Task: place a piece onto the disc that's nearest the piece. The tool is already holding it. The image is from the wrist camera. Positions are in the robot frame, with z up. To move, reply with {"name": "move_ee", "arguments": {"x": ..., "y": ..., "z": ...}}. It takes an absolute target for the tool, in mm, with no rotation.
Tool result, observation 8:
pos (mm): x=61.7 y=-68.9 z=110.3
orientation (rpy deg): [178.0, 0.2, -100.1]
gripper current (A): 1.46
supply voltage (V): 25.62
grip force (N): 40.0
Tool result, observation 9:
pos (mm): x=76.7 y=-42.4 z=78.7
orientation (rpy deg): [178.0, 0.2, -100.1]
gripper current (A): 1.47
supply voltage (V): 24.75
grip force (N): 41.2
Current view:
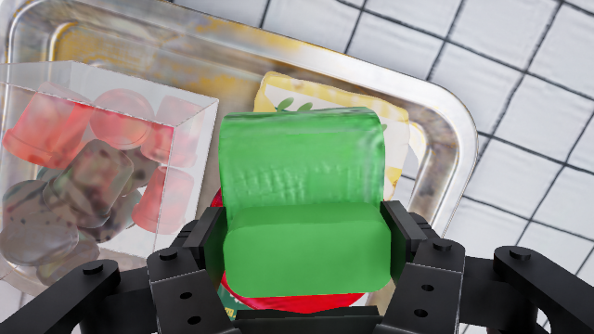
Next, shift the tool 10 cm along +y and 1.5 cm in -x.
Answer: {"name": "move_ee", "arguments": {"x": 61.7, "y": 57.6, "z": 78.7}}

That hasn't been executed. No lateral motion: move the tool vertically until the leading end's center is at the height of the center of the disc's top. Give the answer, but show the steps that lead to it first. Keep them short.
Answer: Now at x=76.7 y=-42.4 z=78.7
Move by x=0.0 y=0.0 z=-2.7
x: 76.7 + 0.0 = 76.7
y: -42.4 + 0.0 = -42.4
z: 78.7 - 2.7 = 76.0
Answer: {"name": "move_ee", "arguments": {"x": 76.7, "y": -42.4, "z": 76.0}}

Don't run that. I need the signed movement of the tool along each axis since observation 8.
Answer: x=15.0 y=26.5 z=-31.6

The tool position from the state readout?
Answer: x=76.7 y=-42.4 z=78.7
